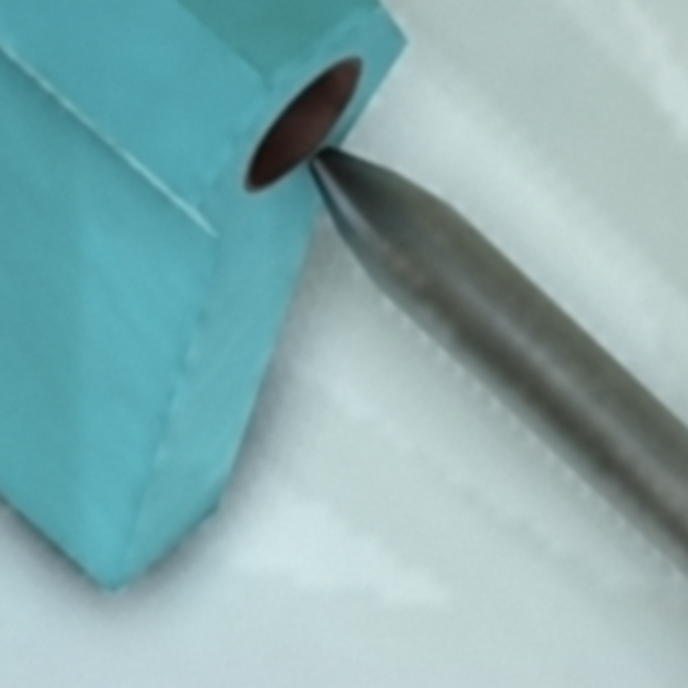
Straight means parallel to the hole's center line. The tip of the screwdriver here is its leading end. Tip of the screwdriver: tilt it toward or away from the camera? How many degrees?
Away, 4°
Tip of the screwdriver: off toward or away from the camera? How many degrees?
Toward, 4°
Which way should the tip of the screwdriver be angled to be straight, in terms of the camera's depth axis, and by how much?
Away from the camera, 4°
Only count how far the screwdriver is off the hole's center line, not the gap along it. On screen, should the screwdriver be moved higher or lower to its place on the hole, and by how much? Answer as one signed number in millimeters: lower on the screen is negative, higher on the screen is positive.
+0.8 mm
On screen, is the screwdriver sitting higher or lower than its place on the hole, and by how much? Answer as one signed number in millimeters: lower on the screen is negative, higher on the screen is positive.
-0.8 mm
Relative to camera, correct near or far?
Near
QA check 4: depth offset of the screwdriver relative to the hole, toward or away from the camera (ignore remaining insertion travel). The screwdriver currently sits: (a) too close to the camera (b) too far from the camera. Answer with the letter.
b
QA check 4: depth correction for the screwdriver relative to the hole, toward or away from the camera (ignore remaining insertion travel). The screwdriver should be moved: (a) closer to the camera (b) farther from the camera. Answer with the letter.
a
